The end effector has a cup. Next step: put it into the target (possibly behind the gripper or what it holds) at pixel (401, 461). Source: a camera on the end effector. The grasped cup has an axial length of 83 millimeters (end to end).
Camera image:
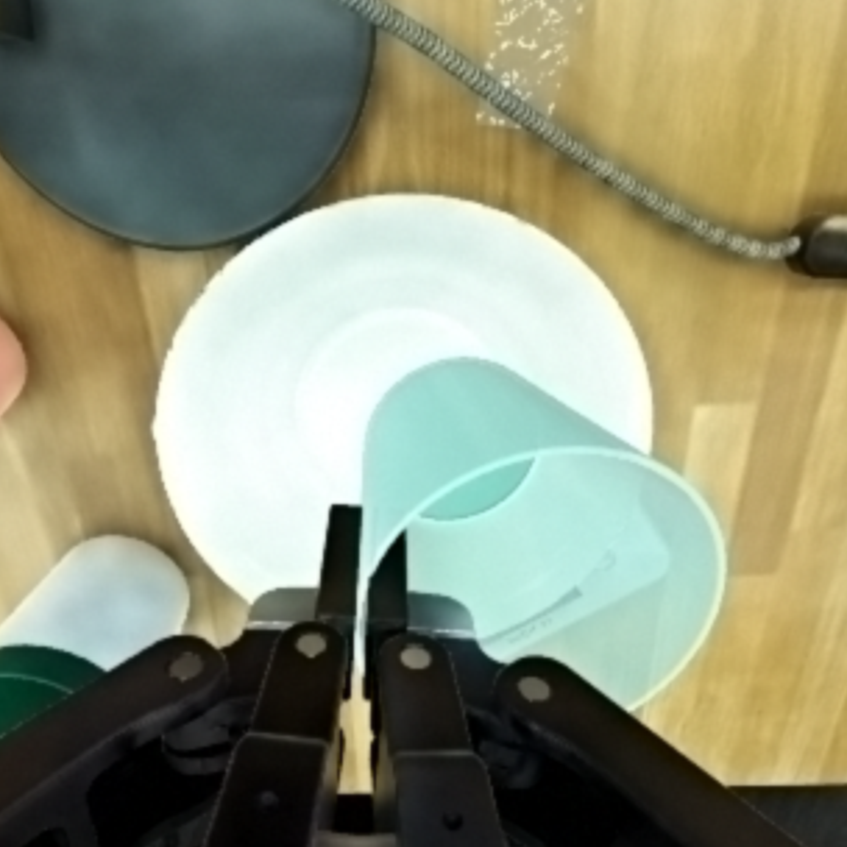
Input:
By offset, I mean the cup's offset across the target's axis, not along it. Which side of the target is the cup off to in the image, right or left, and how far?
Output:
Right, 17 mm
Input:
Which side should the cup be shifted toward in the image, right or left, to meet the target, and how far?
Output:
Left, 17 mm
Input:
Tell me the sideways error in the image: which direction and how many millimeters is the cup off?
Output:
Right, 17 mm
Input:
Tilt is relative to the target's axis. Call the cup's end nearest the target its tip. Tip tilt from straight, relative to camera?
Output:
2.7° toward the camera.
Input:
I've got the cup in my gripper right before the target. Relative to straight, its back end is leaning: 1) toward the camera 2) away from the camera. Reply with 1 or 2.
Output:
2
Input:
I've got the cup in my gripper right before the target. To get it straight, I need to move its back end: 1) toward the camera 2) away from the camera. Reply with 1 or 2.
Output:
1
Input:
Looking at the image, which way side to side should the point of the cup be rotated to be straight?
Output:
Right
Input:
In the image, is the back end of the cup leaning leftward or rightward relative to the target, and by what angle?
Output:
Rightward, 7.6°
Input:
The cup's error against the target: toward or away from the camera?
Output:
Toward
